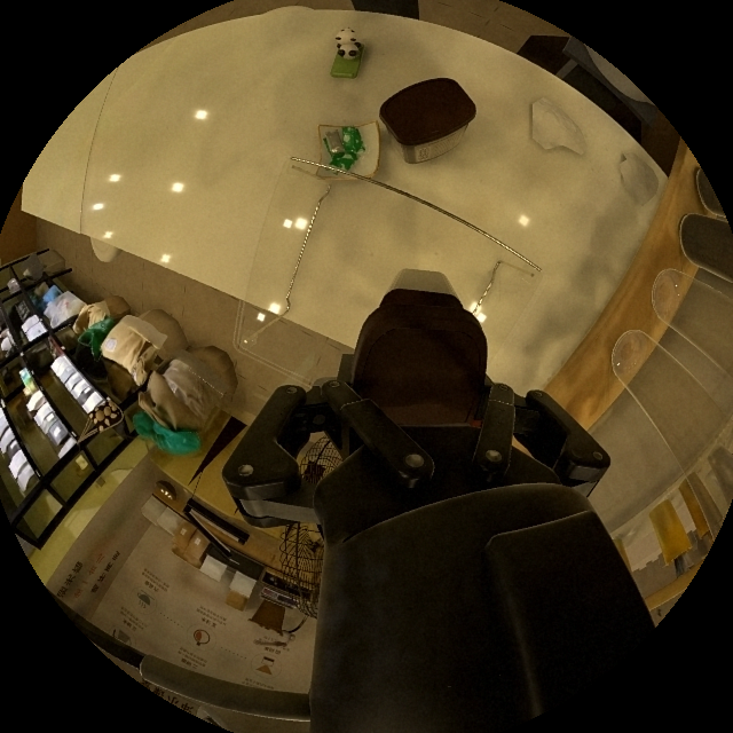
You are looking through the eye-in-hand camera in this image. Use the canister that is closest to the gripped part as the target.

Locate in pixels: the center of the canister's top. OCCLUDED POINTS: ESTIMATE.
(416, 356)
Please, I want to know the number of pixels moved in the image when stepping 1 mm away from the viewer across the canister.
1.3
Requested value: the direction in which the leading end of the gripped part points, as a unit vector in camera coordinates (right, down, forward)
[0.01, -0.53, 0.85]
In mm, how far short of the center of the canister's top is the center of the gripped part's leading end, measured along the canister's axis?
43.3 mm
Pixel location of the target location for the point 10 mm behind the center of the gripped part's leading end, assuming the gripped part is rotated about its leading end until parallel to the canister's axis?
(414, 401)
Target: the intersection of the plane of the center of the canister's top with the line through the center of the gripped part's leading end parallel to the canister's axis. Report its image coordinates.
(417, 356)
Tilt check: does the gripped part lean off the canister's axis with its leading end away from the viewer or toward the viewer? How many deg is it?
toward, 3°
